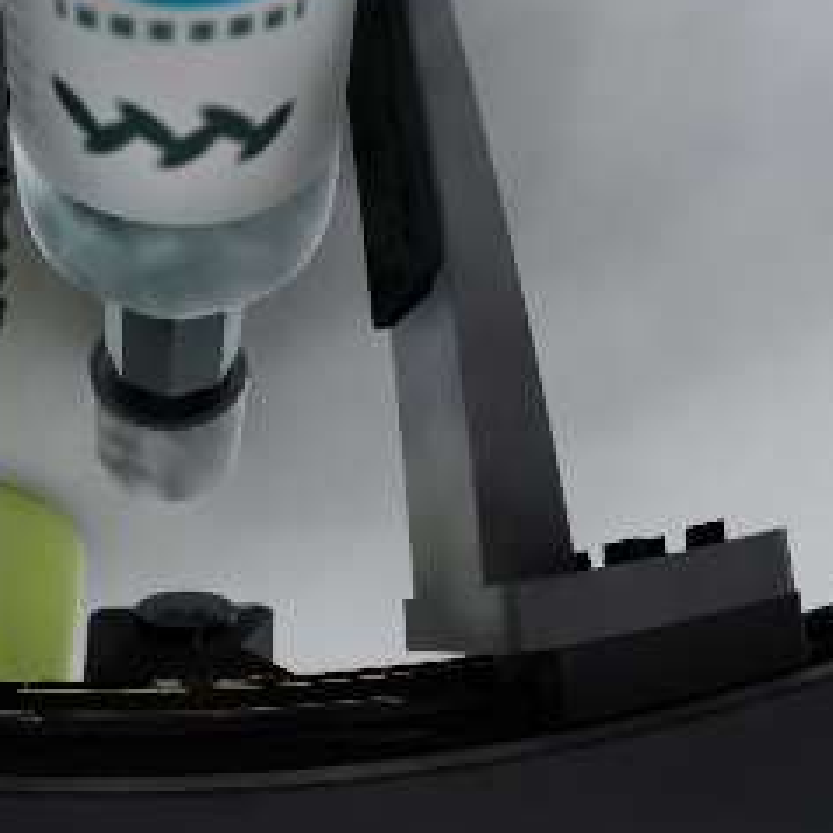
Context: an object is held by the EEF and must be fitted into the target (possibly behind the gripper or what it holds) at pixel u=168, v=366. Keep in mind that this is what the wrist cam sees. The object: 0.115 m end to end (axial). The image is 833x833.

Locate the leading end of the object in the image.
(172, 347)

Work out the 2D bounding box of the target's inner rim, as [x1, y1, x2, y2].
[101, 316, 236, 421]

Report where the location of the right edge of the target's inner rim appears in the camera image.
(236, 368)

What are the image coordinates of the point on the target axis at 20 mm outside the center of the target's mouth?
(171, 282)

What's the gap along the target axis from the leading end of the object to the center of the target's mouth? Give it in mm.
7 mm

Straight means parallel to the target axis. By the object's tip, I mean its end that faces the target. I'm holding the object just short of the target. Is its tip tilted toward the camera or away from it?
Toward the camera.

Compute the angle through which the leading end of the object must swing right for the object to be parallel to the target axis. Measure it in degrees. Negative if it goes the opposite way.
-0.5

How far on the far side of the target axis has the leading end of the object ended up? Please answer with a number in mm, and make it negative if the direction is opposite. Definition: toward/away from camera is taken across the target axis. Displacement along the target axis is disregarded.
-2

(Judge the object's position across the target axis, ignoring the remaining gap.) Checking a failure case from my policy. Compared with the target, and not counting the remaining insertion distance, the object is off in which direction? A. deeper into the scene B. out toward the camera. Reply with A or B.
B
